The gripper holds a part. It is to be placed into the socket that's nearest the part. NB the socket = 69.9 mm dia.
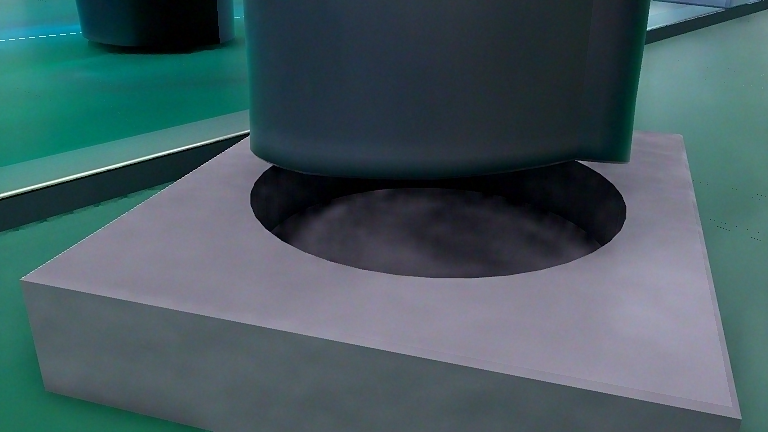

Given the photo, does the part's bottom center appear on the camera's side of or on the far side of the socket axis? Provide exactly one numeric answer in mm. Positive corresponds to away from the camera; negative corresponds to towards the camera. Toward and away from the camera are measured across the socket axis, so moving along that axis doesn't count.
1
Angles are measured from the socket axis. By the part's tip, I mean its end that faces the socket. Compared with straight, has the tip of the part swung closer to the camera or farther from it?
closer
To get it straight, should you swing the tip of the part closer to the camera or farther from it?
farther
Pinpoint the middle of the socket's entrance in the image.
(435, 188)
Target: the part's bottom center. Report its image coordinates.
(436, 155)
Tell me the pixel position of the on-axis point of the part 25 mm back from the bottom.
(441, 17)
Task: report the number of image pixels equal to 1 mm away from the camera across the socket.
2.0
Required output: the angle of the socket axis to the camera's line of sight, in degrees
68 deg
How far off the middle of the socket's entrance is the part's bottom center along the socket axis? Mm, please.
7 mm
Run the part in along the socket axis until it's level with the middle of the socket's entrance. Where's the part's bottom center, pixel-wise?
(434, 187)
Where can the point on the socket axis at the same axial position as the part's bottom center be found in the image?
(436, 156)
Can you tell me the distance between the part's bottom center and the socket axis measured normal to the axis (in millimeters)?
1 mm
